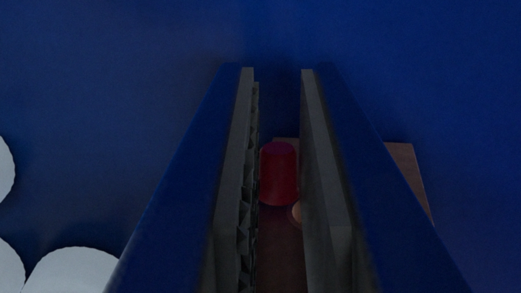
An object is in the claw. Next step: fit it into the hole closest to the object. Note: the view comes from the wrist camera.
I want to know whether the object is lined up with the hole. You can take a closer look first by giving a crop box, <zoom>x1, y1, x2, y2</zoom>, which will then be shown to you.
<zoom>130, 33, 390, 293</zoom>
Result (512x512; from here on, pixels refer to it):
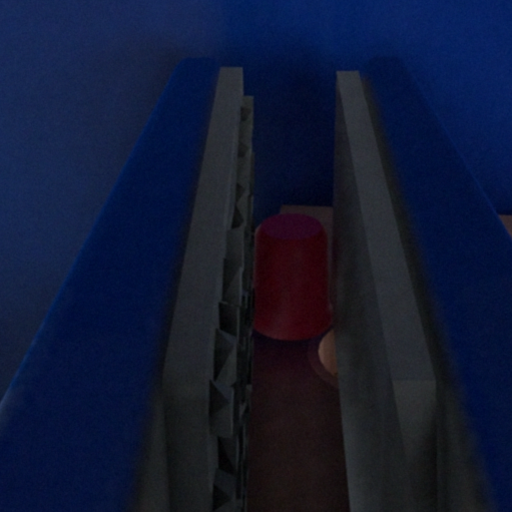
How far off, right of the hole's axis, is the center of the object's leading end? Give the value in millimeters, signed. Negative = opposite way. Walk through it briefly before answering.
Leading end at [290, 317], hole at [376, 352]
Gap along the axis ≈ 4.3 mm
Pushed straight in, it lands at [291, 353]
Its miss has a component of 85.7 px left
Scale that way ≈ 9.96 px/mm
Offset = 85.7 / 9.96 = 8.6 mm
Answer: -8.6
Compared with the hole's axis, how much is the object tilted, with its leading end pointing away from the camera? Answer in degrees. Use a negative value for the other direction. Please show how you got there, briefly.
If it were straight, the object would be seen about 55° from end-on
It's seen about 59° from end-on
Its rear end leans 59 - 55 = 4° away from the camera, so its leading end points toward the camera
Answer: -4
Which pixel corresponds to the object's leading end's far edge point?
[293, 297]
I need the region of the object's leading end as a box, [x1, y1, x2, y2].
[248, 297, 332, 340]
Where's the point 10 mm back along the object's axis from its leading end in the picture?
[291, 226]
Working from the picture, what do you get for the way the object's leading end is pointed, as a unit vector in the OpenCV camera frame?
[0.01, 0.90, 0.43]
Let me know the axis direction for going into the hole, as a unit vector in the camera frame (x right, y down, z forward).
[0.02, 0.87, 0.49]
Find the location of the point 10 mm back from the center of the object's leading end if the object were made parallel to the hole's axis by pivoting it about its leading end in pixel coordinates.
[290, 230]
